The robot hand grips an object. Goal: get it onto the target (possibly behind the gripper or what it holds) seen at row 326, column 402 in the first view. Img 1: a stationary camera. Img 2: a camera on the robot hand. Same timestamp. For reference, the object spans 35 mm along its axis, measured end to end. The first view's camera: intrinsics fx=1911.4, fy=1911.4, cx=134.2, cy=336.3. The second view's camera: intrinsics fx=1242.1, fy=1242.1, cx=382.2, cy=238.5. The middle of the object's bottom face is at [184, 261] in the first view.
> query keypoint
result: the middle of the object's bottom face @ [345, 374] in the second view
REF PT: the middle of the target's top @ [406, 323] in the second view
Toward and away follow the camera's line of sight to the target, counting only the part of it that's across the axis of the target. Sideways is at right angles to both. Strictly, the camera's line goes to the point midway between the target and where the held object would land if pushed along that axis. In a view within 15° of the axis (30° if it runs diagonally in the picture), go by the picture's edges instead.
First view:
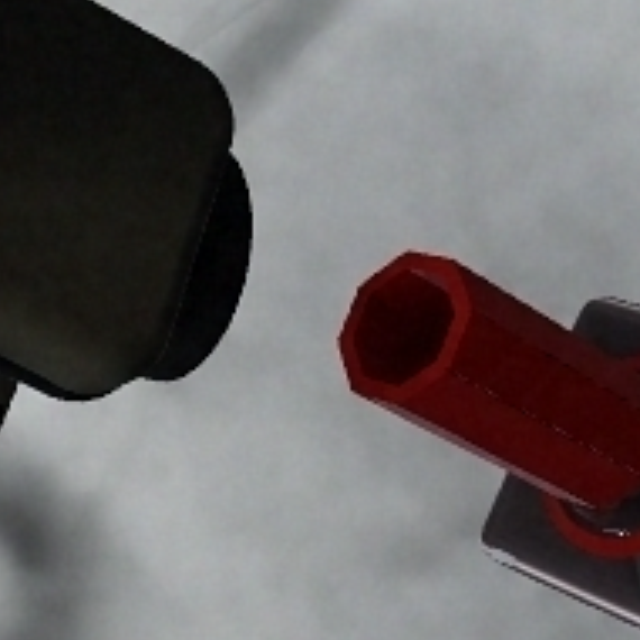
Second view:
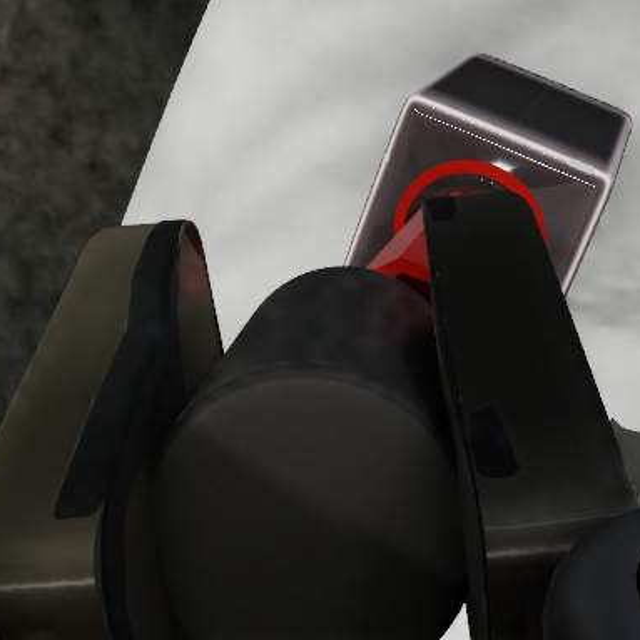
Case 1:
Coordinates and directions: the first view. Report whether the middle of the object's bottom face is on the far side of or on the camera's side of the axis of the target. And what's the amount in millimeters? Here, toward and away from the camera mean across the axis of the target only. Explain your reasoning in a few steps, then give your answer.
The first view: leading end at [184, 261], target at [402, 326]
The second view: leading end at [345, 374], target at [406, 323]
Let g be the gap along the axis, d the offset away from the first view's camera, and s the offset downward in the first view
s ≈ 3.4 mm
In the first view it looks 15.1 mm out along the axis: 0.71 g + 0.71 d - 0.01 s = 15.1
In the second view it looks -1.7 mm across the axis (right is positive): 1.0 d - 0.08 s = -1.7
Solving: g = 22.7 mm, d = -1.4 mm
Final answer: Camera's side, 1.4 mm
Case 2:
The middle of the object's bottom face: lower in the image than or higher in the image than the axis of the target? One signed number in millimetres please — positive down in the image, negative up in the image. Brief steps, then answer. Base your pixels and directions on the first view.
Leading end at [184, 261], target at [402, 326]
Gap along the axis ≈ 22.8 mm
Pushed straight on, it lands at [393, 371]
Its miss has a component of 44.2 px down in the image
Scale that way ≈ 13.15 px/mm
Offset = 44.2 / 13.15 = 3.4 mm
Final answer: +3.4
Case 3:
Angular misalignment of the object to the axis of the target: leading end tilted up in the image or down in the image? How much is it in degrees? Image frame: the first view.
Up, 13°
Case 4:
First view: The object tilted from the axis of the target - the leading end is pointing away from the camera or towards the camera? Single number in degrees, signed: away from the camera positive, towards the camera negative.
-7
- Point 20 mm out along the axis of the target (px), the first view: [225, 227]
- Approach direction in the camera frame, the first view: [0.71, 0.34, 0.62]
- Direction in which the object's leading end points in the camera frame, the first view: [0.85, 0.17, 0.49]
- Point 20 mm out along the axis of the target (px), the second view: [352, 404]
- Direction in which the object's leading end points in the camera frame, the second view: [0.02, -0.12, 0.99]
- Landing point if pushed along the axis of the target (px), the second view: [408, 286]
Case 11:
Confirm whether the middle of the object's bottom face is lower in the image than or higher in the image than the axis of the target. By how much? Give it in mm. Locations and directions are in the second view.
Higher, 3.6 mm
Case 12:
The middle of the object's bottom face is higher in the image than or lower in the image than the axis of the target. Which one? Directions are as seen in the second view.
Higher
